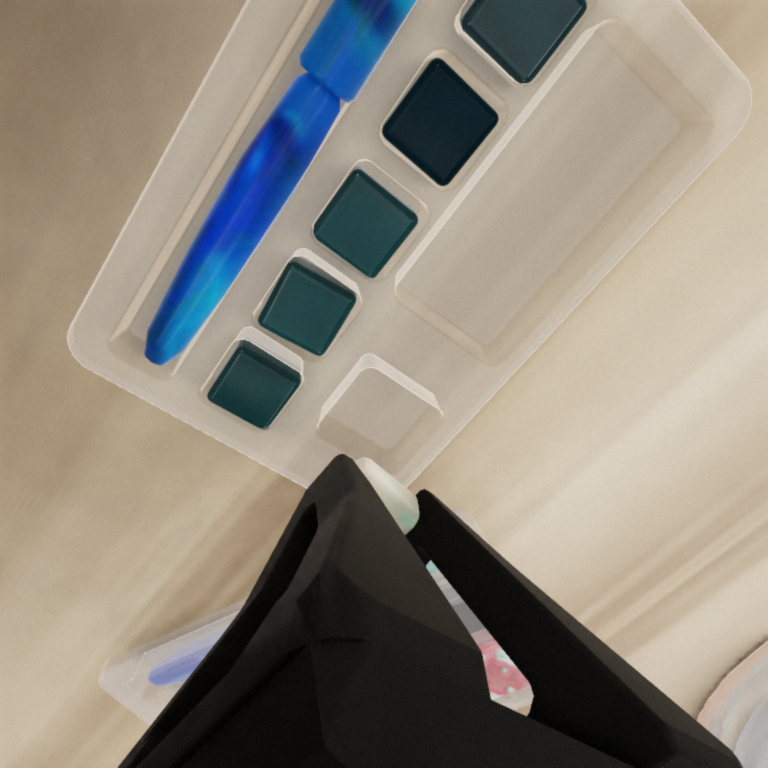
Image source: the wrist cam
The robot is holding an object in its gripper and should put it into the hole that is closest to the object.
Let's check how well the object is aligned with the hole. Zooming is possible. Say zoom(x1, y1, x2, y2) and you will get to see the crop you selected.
zoom(220, 330, 530, 640)
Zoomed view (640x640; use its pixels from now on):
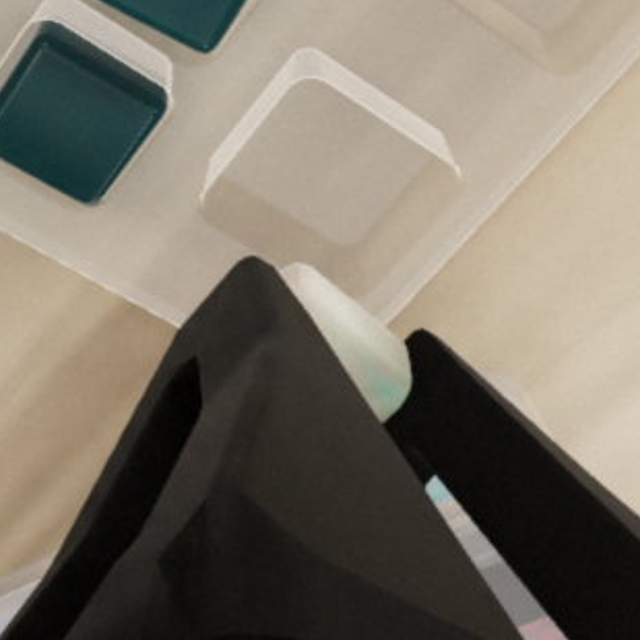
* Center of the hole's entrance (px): [330, 195]
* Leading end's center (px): [303, 345]
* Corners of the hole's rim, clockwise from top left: [304, 68], [472, 179], [354, 308], [188, 210]
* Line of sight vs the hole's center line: 32°
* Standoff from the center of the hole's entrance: 30.1 mm
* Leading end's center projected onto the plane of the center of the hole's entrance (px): [298, 208]

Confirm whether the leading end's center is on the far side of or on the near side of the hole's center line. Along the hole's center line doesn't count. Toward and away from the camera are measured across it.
Far side

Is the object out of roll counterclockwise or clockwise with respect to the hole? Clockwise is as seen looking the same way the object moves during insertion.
Clockwise

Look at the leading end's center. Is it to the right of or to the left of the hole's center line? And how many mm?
Left, 4.6 mm

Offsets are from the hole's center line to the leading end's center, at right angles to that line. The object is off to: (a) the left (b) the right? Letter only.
a
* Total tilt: 1°
